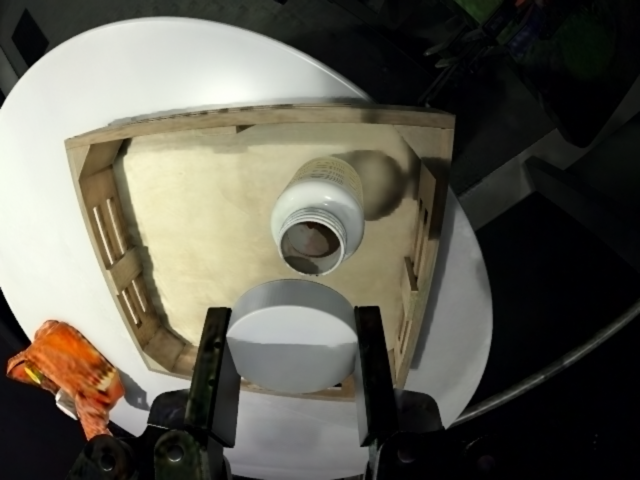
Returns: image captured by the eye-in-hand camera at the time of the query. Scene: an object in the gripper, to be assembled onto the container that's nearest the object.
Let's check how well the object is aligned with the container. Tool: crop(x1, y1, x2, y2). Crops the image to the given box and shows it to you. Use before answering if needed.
crop(120, 100, 410, 390)
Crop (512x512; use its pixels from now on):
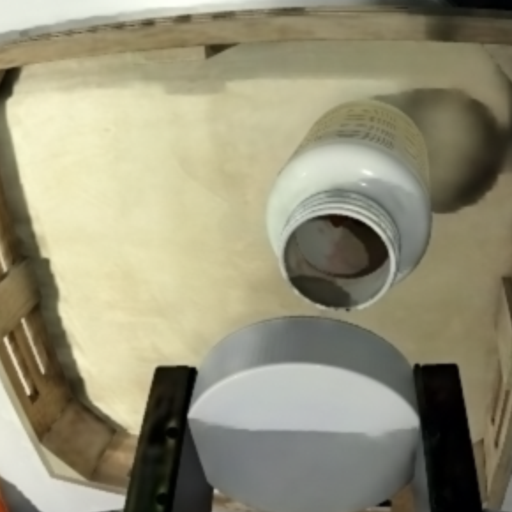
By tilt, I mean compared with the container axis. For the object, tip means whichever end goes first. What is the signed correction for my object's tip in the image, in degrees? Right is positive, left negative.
8°
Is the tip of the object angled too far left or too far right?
Too far left
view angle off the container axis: 31°
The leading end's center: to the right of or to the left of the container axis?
right
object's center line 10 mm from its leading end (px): (304, 449)
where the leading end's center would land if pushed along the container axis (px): (351, 228)
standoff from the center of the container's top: 70.2 mm
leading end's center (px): (306, 405)
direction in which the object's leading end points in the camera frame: [-0.03, -0.49, 0.87]
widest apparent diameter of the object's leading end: 227 px
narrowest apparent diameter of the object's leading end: 158 px
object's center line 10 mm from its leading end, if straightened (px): (296, 447)
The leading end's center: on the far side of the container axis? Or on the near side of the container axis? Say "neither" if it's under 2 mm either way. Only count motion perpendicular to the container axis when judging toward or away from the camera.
near side
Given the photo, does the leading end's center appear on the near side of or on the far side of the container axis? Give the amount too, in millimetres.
near side, 12.3 mm
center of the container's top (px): (335, 262)
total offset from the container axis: 12.4 mm
